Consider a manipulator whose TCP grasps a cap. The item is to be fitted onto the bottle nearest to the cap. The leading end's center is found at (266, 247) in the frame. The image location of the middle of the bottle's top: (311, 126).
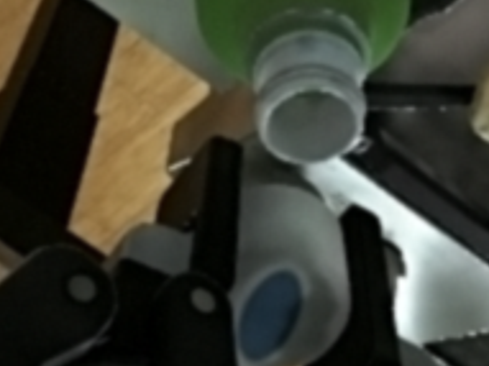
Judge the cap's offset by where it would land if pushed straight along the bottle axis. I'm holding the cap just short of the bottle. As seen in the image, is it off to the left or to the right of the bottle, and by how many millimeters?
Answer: To the left, 10.1 mm
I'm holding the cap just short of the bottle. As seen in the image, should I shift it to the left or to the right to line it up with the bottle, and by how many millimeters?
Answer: To the right, 10.1 mm
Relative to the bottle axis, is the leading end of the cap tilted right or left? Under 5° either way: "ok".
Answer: ok
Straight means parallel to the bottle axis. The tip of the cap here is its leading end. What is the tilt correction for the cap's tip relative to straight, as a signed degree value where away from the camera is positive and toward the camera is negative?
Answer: -8.0°
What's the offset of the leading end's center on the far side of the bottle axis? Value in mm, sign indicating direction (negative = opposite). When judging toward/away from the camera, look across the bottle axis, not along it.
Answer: -6.8
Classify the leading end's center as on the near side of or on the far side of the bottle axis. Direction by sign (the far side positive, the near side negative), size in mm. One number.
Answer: -6.8
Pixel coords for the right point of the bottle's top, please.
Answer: (364, 123)
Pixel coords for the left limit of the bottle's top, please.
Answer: (257, 128)
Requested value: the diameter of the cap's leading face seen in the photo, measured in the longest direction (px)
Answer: 155 px
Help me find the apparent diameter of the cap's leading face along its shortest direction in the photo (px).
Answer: 123 px
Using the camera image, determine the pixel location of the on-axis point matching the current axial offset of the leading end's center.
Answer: (318, 268)
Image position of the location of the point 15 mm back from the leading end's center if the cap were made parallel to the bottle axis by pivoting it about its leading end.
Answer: (265, 316)
